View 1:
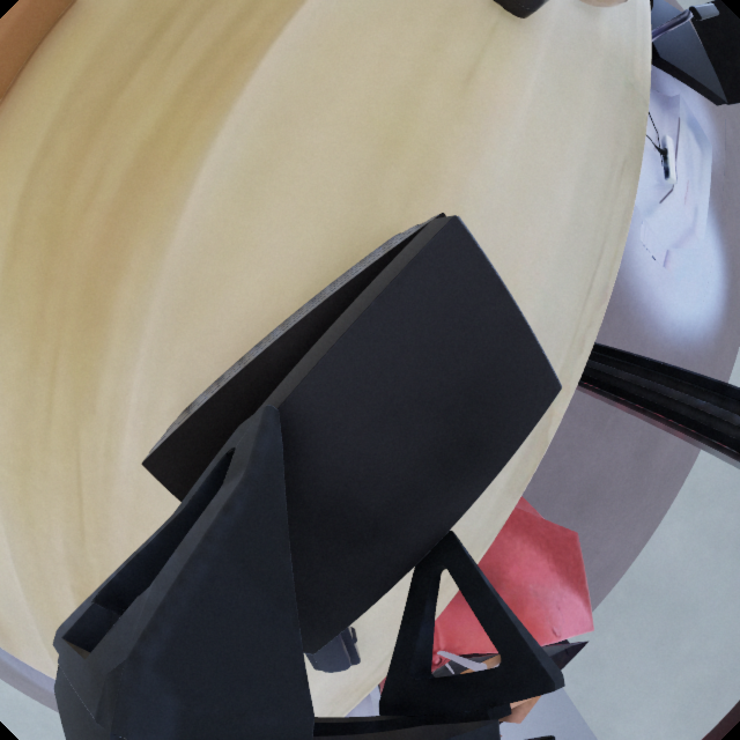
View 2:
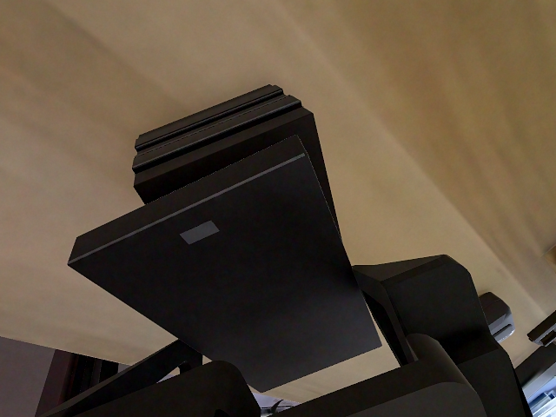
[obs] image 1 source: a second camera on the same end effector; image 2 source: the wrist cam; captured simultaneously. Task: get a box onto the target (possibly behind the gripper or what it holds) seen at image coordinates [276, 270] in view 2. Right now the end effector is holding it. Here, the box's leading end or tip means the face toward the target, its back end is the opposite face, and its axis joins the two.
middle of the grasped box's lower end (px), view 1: [355, 479]
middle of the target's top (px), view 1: [347, 425]
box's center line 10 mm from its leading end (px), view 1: [365, 494]
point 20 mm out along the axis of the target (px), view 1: [354, 448]
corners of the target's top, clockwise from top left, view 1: [139, 464], [444, 210], [542, 377], [277, 579]
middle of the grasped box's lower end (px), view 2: [270, 295]
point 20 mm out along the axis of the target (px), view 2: [287, 293]
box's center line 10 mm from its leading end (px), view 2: [273, 312]
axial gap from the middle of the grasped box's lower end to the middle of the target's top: 0.0224 m
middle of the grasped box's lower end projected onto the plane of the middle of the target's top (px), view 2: [259, 268]
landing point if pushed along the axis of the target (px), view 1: [347, 451]
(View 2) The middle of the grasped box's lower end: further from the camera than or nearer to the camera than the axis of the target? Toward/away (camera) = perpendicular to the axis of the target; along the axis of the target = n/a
nearer
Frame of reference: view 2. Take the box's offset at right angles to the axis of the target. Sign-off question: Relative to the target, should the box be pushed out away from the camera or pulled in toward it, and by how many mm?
Out away from the camera, 7.2 mm
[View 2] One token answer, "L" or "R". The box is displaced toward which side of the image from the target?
L
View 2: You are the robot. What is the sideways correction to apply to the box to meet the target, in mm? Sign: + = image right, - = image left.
+8.9 mm
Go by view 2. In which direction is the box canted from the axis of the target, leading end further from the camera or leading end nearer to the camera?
nearer
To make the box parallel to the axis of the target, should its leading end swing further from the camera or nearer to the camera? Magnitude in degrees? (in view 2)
further, 9°
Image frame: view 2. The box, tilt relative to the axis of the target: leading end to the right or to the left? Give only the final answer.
right
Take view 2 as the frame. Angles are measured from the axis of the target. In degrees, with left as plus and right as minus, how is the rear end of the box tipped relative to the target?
+8°
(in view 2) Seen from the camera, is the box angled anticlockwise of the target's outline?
Yes
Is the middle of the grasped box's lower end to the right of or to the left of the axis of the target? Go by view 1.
left
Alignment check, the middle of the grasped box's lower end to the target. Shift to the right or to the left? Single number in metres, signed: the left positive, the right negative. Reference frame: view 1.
-0.0030
